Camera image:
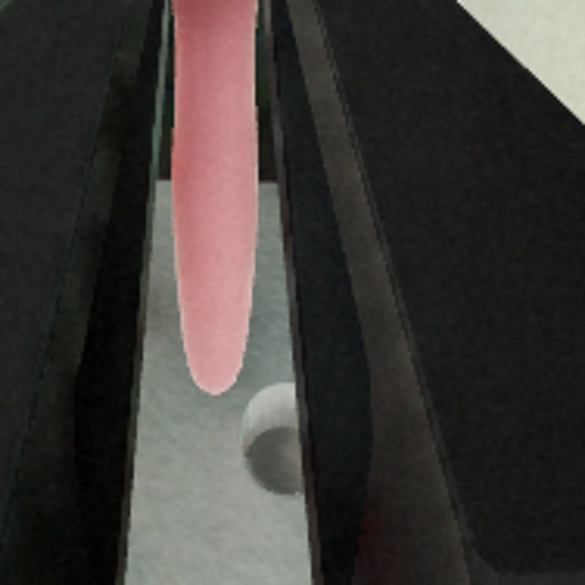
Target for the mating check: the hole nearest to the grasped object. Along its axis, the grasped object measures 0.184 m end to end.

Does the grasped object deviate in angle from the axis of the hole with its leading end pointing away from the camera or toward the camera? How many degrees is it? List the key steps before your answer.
If it were straight, the grasped object would be seen about 27° from end-on
It's seen about 26° from end-on
Its rear end leans 27 - 26 = 1° toward the camera, so its leading end points away from the camera
So: Away, 1 deg

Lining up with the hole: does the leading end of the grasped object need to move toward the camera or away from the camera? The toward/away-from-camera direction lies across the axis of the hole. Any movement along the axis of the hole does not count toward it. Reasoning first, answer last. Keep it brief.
Leading end at (215,384), hole at (287,436)
Gap along the axis ≈ 7.4 mm
Pushed straight in, it lands at (215,413)
Its miss has a component of 21.9 px away from the camera
Scale that way ≈ 8.23 px/mm
Offset = 21.9 / 8.23 = 2.7 mm
So: Toward

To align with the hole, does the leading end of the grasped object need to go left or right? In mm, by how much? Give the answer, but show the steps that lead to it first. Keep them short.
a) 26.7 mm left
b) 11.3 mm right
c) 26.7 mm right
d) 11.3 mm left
Leading end at (215,384), hole at (287,436)
Gap along the axis ≈ 7.4 mm
Pushed straight in, it lands at (215,413)
Its miss has a component of 72.4 px left
Scale that way ≈ 6.42 px/mm
Offset = 72.4 / 6.42 = 11.3 mm
So: b
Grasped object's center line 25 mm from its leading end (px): (214,280)
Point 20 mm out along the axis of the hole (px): (290,354)
